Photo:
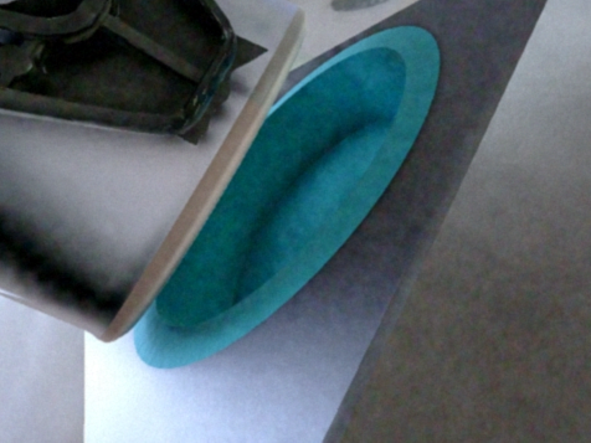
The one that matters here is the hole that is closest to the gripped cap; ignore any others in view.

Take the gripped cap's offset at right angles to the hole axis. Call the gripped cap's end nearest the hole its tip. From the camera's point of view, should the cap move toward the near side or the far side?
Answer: Toward the far side.

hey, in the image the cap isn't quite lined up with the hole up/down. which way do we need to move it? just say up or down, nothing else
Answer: up

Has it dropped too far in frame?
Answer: Yes

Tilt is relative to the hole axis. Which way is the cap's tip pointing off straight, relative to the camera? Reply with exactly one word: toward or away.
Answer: toward

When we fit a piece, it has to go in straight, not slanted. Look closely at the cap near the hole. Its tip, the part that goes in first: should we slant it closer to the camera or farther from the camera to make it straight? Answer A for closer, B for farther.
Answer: B

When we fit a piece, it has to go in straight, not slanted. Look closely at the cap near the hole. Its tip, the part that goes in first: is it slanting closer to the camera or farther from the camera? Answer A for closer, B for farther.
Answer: A

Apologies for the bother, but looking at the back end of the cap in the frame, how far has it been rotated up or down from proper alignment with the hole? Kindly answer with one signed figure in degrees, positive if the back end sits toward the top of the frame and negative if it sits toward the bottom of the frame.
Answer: -11°

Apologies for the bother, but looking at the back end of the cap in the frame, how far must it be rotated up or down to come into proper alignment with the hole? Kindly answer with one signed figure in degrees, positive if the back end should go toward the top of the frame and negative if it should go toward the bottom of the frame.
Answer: +11°

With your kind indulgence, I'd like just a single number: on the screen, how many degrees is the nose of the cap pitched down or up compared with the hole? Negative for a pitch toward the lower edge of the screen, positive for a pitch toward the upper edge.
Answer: +11°
